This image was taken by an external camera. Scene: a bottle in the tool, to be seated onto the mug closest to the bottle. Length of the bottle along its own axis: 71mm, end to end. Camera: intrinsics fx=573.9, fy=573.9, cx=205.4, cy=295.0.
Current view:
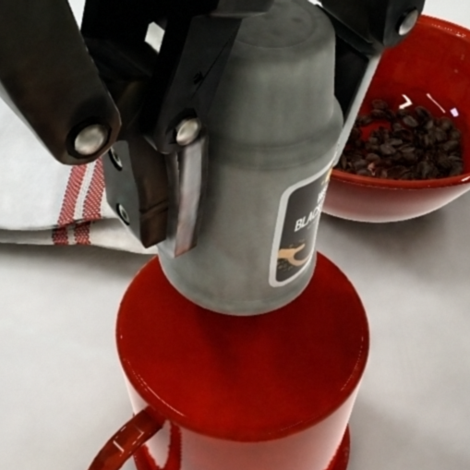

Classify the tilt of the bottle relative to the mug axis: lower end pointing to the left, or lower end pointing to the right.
Left

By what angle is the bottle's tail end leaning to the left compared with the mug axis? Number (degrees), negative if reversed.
-3

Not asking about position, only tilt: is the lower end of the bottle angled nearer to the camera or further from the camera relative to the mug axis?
Further

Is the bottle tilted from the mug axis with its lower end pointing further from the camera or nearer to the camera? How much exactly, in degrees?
Further, 3°

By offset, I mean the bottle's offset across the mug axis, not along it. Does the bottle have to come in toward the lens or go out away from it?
in

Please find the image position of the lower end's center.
(236, 252)

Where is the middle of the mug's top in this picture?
(243, 316)

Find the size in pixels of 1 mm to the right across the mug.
3.2

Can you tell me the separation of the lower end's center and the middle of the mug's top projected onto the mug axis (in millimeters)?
20.0 mm

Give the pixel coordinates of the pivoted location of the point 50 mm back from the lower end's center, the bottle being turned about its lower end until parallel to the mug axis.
(243, 102)

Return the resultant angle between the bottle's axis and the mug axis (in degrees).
4°
